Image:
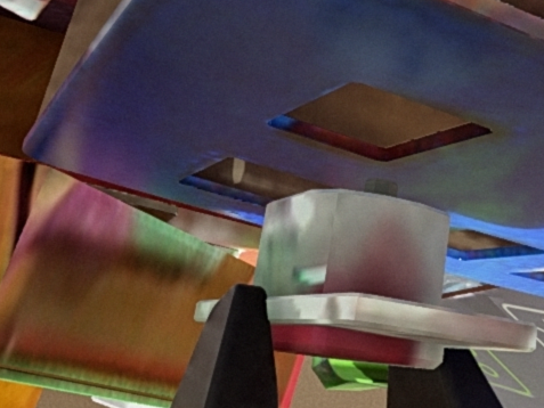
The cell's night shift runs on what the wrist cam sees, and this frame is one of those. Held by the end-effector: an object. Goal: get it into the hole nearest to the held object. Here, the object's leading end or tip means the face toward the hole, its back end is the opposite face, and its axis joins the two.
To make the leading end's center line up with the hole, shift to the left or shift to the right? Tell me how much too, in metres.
left, 0.0002 m

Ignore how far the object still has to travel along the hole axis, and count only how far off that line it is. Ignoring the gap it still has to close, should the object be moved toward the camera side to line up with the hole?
Yes

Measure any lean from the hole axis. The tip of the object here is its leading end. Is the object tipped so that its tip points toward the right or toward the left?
Its tip points toward the left.
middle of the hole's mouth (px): (370, 126)
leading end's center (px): (358, 187)
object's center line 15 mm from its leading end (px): (342, 302)
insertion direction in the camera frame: [0.20, -0.91, 0.36]
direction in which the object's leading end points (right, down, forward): [0.12, -0.93, 0.36]

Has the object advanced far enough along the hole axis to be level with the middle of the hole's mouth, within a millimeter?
no
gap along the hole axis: 0.0083 m
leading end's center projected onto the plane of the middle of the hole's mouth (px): (371, 129)
